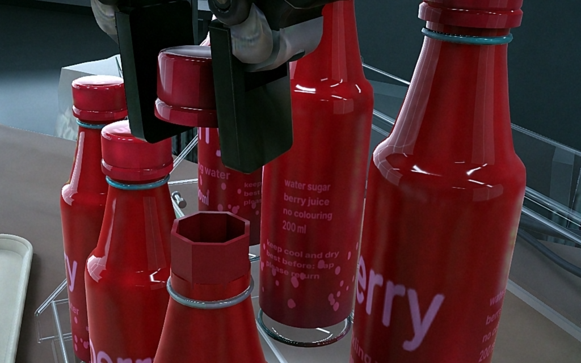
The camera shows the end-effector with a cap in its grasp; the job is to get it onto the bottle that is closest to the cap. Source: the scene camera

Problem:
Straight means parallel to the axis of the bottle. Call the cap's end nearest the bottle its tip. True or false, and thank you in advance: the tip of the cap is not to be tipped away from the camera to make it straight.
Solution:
False

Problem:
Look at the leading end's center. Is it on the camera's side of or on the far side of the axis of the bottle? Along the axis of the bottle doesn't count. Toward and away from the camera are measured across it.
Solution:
Far side

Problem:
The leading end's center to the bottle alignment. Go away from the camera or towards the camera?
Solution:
Towards

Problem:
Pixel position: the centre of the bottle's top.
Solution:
(211, 227)

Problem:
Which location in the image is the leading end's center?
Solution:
(208, 115)

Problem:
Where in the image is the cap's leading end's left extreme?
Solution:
(154, 112)

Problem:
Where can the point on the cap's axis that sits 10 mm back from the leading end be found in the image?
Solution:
(210, 79)

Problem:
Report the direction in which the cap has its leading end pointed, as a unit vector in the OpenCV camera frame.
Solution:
[-0.07, 0.95, 0.30]

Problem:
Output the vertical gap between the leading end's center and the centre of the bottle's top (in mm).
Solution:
33.3

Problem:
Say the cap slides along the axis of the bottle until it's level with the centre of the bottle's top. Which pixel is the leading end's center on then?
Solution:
(208, 224)
